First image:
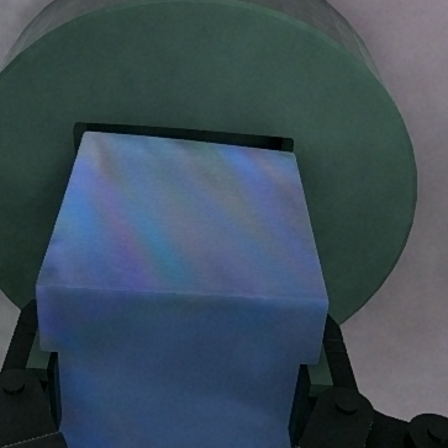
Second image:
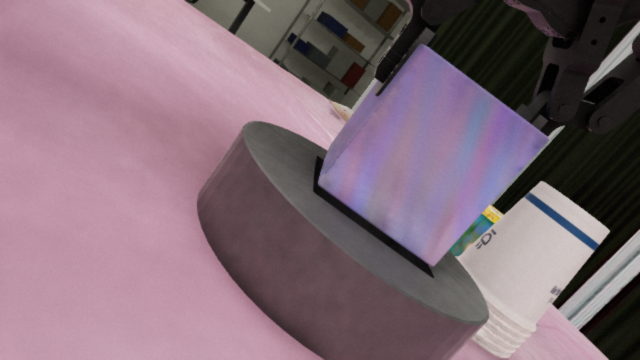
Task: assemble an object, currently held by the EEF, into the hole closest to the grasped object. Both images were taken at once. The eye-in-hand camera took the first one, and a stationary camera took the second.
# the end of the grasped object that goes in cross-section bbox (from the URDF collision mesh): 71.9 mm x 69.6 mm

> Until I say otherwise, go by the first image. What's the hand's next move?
Tilt the object's tail end 5° farther from the camera, pivoting on its leading end. Turn it 2° counterclockwise, as seen from its tail end. Then guide it straight in.
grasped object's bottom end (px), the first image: (181, 233)
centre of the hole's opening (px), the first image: (179, 222)
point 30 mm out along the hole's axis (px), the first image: (176, 278)
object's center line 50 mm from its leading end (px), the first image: (180, 327)
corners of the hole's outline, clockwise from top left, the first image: (73, 122), (301, 133), (269, 306), (81, 293)
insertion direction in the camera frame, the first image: [0.10, -0.61, 0.78]
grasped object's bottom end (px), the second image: (374, 199)
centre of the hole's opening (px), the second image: (368, 209)
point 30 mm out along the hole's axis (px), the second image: (404, 166)
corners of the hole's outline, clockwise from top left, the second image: (317, 155), (411, 223), (434, 279), (309, 190)
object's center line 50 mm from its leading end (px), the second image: (435, 124)
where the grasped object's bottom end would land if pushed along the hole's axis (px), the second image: (367, 208)
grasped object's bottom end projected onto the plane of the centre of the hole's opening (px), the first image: (181, 222)
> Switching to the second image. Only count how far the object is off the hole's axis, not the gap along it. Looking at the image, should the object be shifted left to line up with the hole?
No
